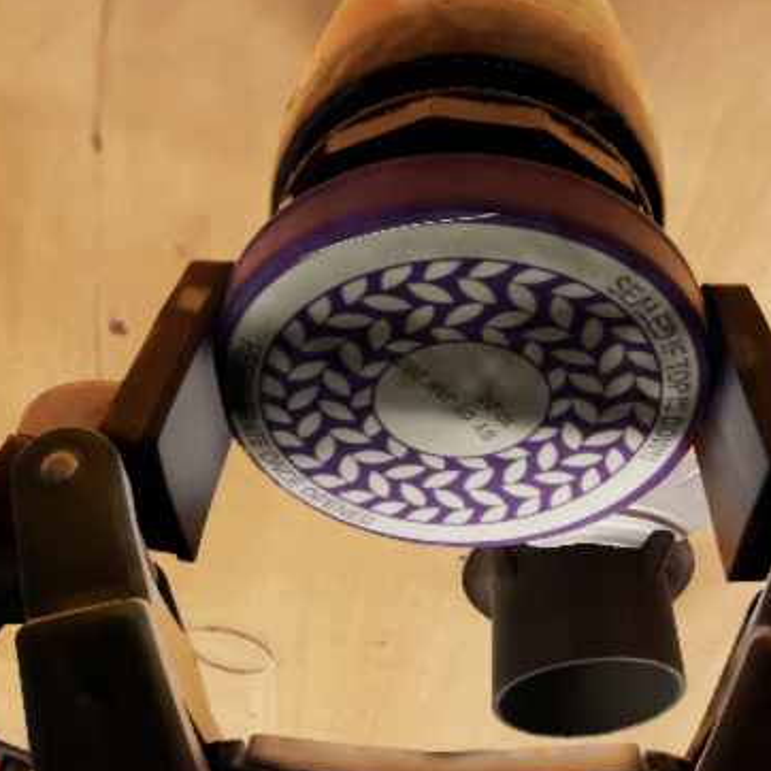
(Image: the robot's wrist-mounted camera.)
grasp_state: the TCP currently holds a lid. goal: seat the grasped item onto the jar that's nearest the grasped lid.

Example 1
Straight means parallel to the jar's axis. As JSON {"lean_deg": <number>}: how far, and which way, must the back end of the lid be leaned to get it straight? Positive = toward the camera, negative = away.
{"lean_deg": 4}
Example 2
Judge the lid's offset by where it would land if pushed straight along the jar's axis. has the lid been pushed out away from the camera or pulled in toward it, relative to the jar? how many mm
pushed out away from the camera, 1 mm
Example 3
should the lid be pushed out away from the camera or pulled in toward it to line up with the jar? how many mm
pulled in toward the camera, 1 mm
